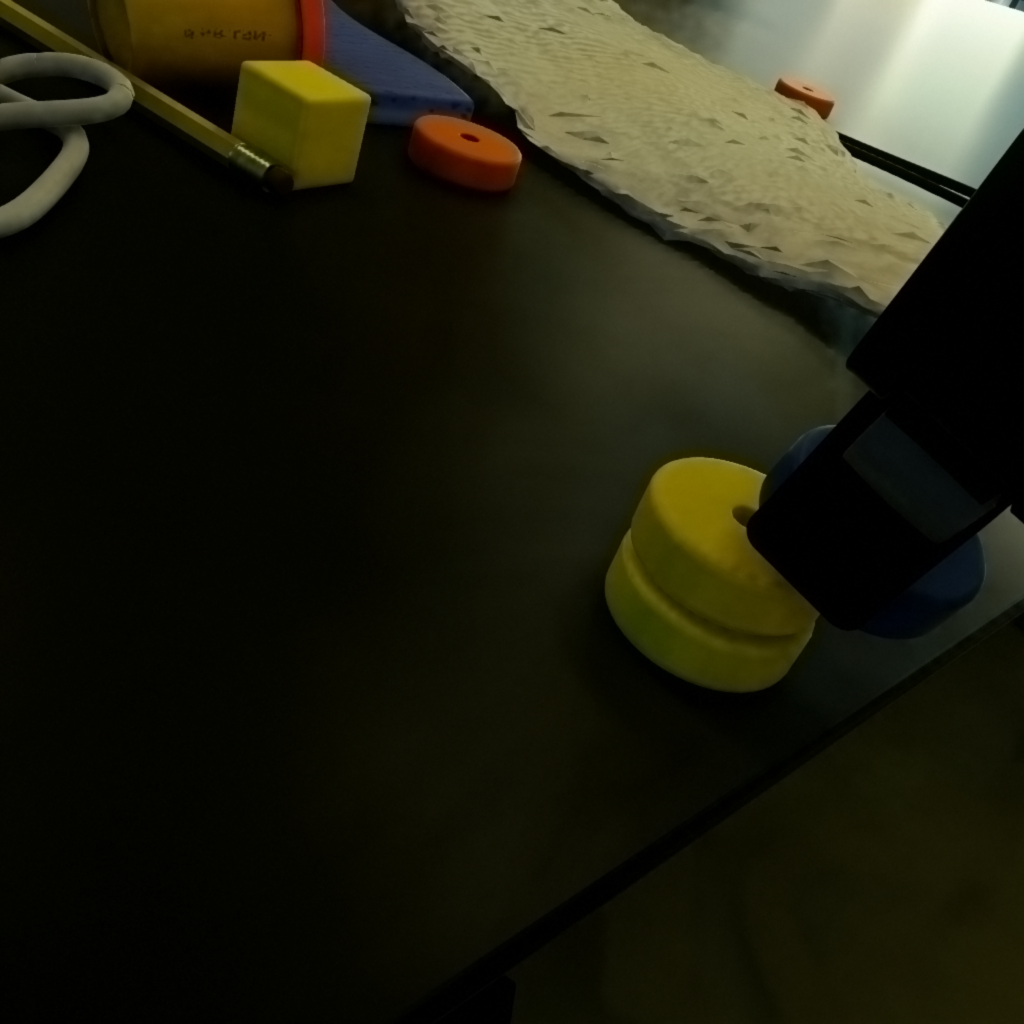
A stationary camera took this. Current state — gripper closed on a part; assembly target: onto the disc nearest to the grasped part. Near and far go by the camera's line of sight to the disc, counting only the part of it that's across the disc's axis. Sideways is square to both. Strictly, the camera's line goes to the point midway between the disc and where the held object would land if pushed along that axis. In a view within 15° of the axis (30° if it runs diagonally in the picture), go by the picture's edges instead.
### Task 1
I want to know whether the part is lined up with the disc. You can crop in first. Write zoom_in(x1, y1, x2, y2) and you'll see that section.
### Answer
zoom_in(454, 360, 1024, 930)
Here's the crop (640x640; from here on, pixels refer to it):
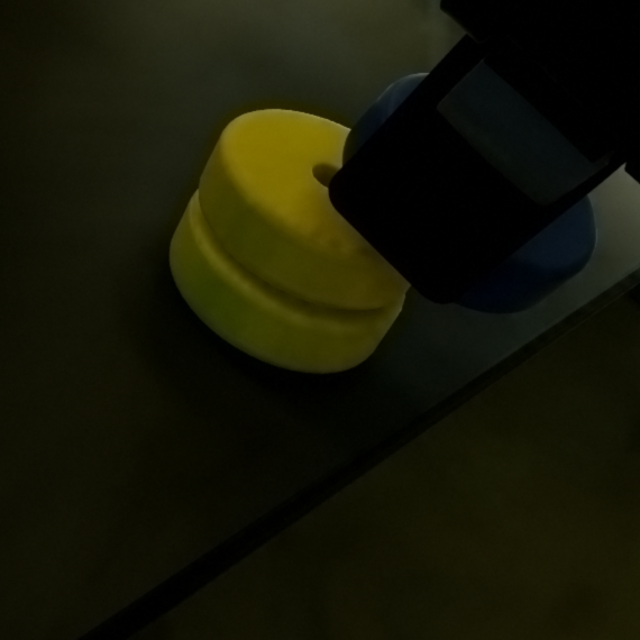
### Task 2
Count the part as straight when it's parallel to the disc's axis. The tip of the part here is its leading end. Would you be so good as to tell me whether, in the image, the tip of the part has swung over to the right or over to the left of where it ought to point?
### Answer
It has swung 11° over to the left.
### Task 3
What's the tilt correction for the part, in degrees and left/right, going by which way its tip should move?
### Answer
11° right
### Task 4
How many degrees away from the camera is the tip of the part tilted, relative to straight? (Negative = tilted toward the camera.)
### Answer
7°
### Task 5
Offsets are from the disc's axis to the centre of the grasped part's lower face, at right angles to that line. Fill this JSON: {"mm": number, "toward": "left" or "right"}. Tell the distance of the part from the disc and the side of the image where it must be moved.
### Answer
{"mm": 16.3, "toward": "left"}
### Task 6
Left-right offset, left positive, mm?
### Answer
-16.3 mm
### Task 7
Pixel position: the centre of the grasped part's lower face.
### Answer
(444, 211)
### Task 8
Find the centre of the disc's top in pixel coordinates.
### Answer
(333, 177)
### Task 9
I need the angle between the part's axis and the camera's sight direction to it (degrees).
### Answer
56
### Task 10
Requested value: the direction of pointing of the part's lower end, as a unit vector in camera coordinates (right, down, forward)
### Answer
[-0.39, 0.60, 0.70]
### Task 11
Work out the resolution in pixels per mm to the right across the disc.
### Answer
6.7
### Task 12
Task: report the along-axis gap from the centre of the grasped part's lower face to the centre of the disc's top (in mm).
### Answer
4.3
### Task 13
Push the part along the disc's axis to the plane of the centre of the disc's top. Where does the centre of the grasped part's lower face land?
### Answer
(430, 232)
